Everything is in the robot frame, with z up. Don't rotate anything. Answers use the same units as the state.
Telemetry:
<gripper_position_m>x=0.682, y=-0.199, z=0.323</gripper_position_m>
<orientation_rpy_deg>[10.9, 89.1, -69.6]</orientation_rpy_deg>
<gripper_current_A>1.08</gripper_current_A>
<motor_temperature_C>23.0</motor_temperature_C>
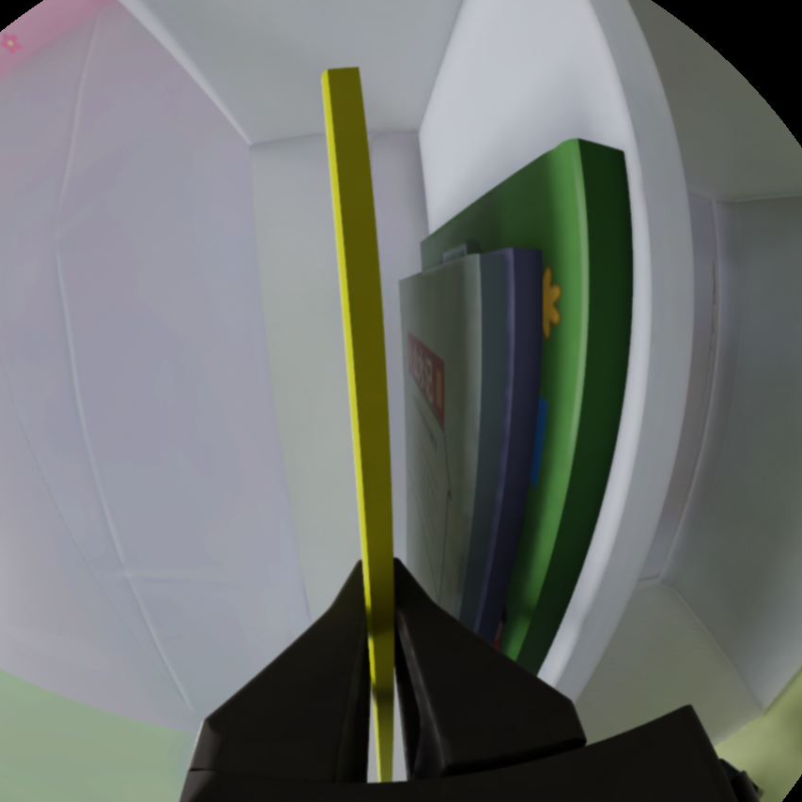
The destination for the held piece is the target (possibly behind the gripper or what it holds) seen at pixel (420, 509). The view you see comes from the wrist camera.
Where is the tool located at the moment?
x=0.682, y=-0.199, z=0.323
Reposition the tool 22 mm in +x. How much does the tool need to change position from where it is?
x=0.022, y=0.000, z=0.000
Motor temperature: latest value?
23.0 C
